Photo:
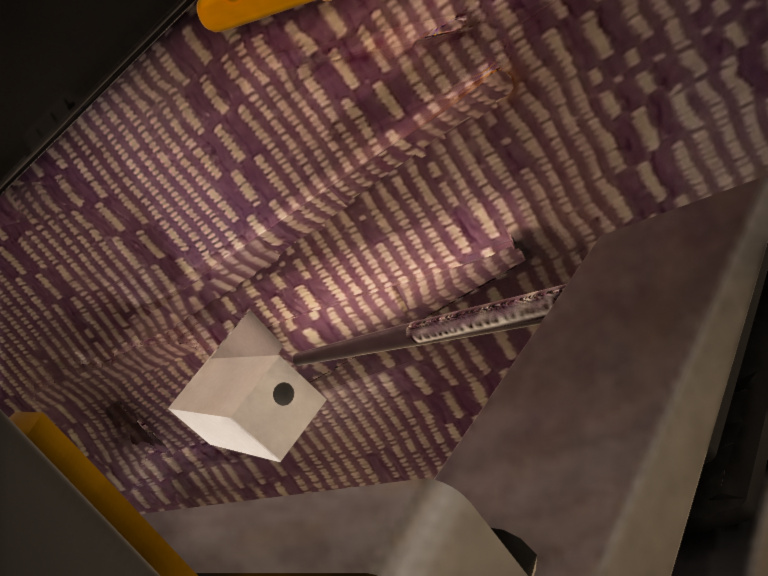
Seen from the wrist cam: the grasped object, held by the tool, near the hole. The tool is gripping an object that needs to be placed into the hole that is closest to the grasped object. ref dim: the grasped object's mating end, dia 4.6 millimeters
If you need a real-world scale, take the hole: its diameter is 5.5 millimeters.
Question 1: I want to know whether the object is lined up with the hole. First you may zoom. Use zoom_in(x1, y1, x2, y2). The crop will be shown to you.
zoom_in(230, 280, 380, 430)
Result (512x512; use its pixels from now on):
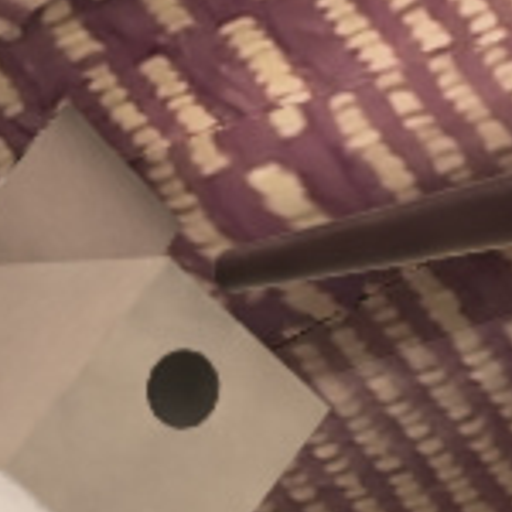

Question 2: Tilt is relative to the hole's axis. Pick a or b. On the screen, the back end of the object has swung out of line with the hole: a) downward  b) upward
b

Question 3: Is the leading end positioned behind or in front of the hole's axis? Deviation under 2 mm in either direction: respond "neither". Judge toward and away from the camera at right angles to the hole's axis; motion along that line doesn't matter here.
Behind

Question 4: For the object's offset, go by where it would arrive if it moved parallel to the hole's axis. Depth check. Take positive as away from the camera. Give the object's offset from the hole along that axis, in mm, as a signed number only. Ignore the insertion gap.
+2.7

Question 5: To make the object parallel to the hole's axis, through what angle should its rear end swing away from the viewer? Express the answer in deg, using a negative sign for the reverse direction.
-4.3

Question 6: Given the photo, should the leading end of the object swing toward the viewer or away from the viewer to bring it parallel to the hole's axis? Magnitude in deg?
4.3° away

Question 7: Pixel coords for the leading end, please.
(224, 271)

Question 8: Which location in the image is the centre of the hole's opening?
(183, 389)

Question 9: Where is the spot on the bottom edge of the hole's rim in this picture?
(182, 426)

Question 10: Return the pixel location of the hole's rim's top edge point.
(184, 352)

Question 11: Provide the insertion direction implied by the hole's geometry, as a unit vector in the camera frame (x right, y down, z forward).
[-0.51, 0.09, 0.86]

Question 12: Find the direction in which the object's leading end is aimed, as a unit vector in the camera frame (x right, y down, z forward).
[-0.57, 0.18, 0.80]

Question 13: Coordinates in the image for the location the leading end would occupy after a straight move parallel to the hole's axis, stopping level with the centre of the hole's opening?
(218, 272)

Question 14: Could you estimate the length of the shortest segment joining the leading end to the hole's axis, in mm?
9.4
